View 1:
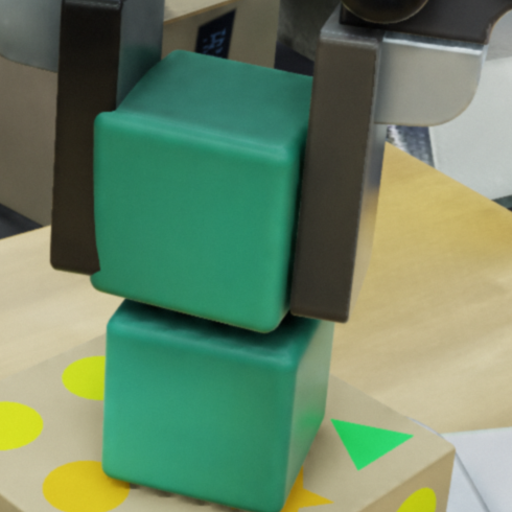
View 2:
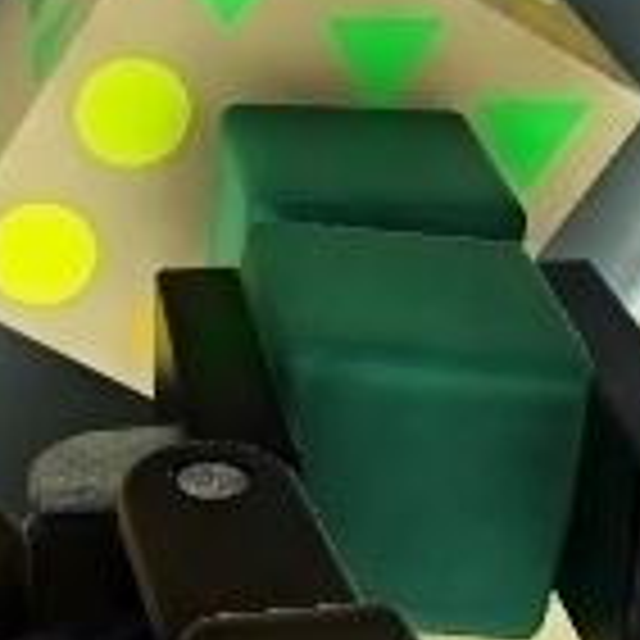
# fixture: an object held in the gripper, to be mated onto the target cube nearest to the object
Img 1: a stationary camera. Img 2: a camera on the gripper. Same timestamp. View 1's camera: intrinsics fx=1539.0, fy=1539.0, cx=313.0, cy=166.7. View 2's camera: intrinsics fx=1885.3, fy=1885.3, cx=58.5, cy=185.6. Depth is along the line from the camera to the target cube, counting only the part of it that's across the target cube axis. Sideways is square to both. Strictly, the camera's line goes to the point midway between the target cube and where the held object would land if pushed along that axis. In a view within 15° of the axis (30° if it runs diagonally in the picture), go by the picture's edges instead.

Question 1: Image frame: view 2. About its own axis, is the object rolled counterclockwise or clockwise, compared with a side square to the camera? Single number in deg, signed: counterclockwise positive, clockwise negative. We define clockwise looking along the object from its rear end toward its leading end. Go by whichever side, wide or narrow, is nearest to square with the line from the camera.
-28
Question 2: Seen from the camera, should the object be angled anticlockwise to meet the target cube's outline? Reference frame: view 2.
Yes
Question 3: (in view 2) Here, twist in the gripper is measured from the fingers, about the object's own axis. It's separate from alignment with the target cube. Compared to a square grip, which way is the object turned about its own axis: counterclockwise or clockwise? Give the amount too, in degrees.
7 degrees clockwise
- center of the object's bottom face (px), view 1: [214, 272]
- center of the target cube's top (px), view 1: [227, 292]
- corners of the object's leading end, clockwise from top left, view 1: [164, 211], [335, 251], [272, 341], [84, 294]
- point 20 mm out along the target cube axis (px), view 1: [237, 157]
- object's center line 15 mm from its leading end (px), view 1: [221, 170]
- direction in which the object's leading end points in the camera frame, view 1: [-0.09, 0.90, 0.43]
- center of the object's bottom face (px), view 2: [362, 350]
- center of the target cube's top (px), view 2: [377, 332]
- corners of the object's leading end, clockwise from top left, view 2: [245, 210], [529, 237], [470, 481], [202, 459]
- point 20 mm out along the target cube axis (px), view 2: [422, 448]
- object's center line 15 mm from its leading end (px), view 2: [394, 437]
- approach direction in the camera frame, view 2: [-0.04, -0.41, 0.91]
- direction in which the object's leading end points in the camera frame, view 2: [-0.03, -0.40, 0.91]
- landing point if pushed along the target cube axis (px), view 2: [356, 335]
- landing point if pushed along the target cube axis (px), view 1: [213, 290]
